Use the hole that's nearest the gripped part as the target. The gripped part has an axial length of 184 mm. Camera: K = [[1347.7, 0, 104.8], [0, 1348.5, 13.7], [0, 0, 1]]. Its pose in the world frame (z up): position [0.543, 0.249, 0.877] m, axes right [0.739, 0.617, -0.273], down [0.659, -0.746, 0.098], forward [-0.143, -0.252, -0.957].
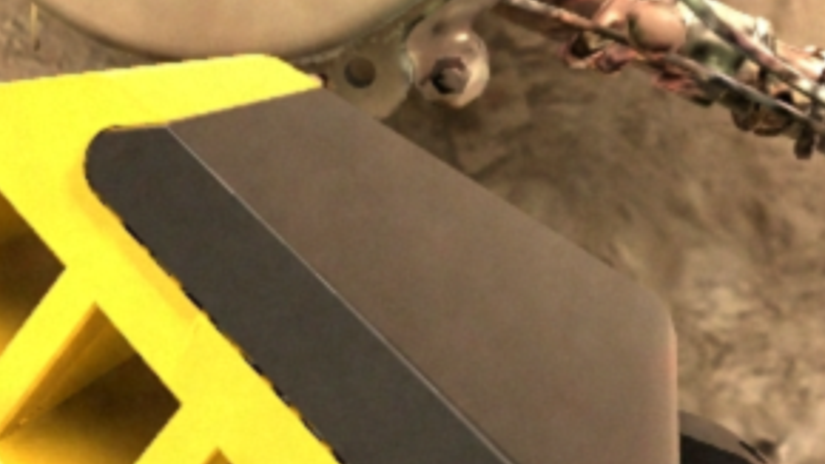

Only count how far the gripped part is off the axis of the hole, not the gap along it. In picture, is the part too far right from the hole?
No

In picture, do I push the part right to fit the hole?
Yes

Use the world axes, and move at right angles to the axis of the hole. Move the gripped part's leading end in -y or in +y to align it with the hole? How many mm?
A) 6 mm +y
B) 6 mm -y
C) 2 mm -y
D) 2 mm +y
A

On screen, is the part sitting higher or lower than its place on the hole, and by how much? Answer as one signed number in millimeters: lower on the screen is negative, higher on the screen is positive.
-3 mm

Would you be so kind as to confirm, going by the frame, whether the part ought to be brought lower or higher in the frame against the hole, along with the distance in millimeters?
Higher, 3 mm

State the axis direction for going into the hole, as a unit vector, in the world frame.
[0.00, 0.00, -1.00]

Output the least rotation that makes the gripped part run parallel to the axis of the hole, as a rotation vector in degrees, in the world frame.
[-1, 9, 0]
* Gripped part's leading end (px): x=321, y=87
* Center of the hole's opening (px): x=360, y=72
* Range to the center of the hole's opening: 26.1 cm
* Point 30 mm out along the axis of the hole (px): x=344, y=97
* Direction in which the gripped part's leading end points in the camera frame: [0.40, 0.01, 0.92]

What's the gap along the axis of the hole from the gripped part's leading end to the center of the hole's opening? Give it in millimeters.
Unclear from nearly end-on: roughly 0 to 8 mm. A side view would help.
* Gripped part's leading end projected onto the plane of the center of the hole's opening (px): x=323, y=84
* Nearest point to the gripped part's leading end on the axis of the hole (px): x=358, y=75
